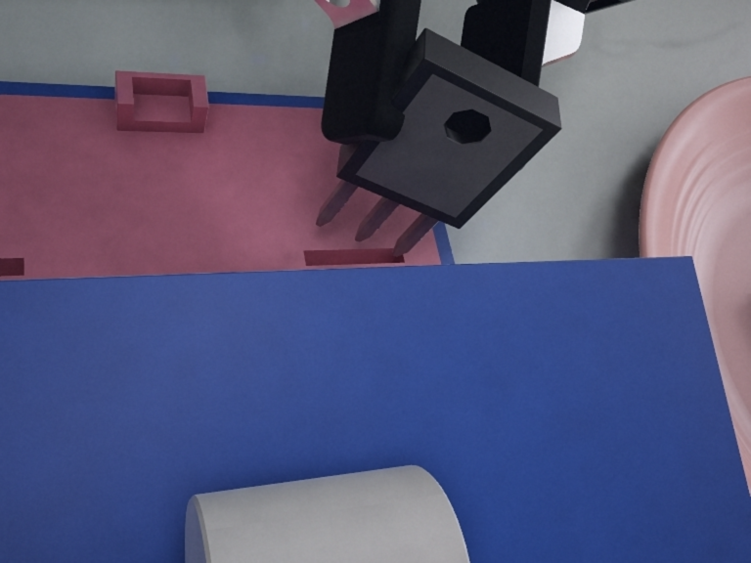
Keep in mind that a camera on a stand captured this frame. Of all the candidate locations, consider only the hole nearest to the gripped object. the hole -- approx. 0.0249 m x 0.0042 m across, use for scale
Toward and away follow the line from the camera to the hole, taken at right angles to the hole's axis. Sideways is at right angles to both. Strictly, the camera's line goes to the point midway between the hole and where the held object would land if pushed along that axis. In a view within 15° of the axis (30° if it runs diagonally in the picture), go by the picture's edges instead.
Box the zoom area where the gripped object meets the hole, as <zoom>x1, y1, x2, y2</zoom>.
<zoom>250, 20, 550, 320</zoom>
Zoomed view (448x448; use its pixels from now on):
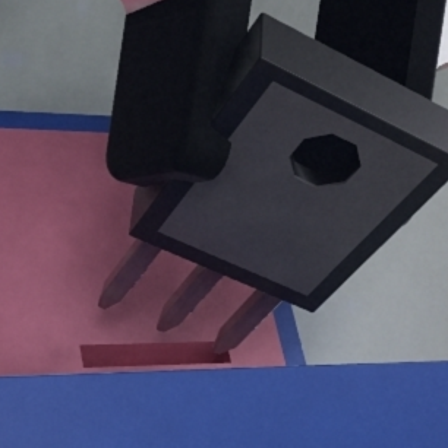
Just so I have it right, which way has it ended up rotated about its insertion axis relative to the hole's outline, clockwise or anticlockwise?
Clockwise
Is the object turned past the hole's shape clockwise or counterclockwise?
clockwise
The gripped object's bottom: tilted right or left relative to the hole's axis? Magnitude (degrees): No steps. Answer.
Left, 7°
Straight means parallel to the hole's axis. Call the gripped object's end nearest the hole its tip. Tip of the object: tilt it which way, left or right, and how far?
7° to the right
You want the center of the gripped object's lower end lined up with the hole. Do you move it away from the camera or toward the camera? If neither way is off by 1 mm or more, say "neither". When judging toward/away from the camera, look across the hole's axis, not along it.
neither
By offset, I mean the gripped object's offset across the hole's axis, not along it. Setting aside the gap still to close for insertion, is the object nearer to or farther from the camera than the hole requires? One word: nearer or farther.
farther
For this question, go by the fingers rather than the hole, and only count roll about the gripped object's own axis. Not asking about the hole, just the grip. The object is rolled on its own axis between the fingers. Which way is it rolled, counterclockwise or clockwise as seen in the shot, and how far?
Clockwise, 16°
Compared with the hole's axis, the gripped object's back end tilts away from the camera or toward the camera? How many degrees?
Away, 11°
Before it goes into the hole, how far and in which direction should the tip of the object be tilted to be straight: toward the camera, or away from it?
11° away from the camera
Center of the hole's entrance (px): [157, 354]
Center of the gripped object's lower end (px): [159, 329]
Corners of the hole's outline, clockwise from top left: [79, 344], [226, 340], [232, 363], [83, 368]
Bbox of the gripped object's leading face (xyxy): [96, 299, 220, 357]
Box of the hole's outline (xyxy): [79, 340, 232, 368]
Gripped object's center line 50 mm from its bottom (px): [347, 110]
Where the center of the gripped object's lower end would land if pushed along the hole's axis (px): [150, 345]
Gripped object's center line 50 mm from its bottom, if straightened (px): [280, 125]
